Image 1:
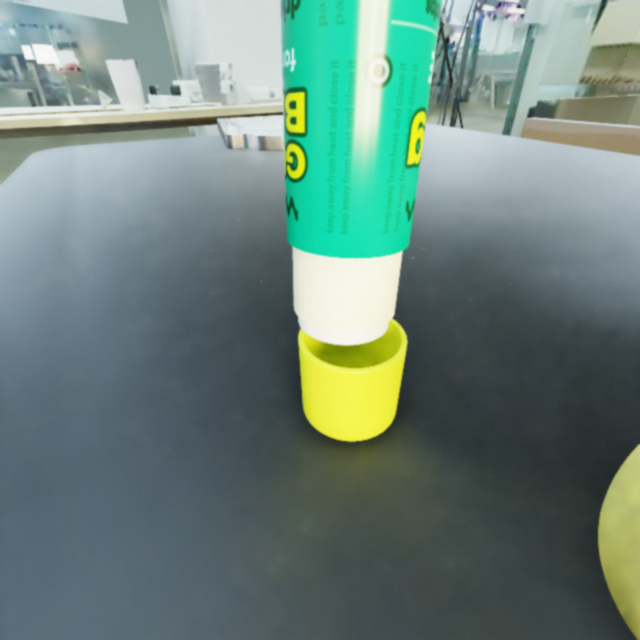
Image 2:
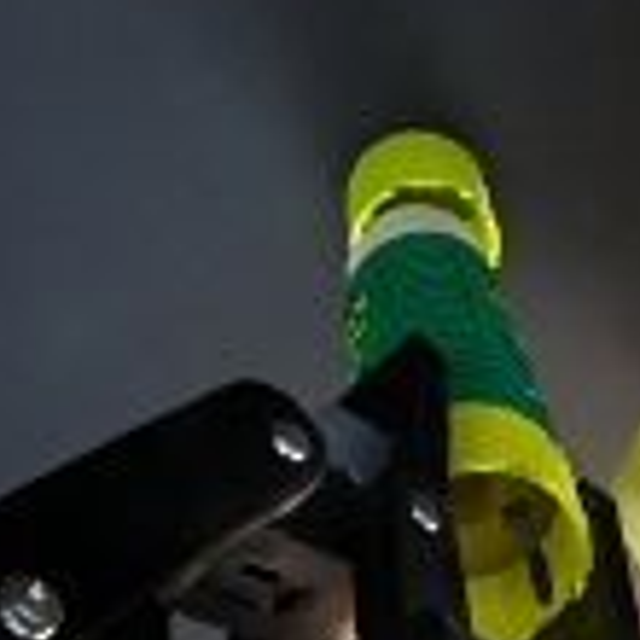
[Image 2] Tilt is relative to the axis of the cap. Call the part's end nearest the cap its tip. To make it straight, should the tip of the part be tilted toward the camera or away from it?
The tip should be tilted 6° toward the camera.

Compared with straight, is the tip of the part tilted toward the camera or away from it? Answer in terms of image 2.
The tip is tilted 6° away from the camera.

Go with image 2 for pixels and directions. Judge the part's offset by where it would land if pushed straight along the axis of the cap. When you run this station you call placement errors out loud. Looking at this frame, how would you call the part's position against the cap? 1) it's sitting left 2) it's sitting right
1

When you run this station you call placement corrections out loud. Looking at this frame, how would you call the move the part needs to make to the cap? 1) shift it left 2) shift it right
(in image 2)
2
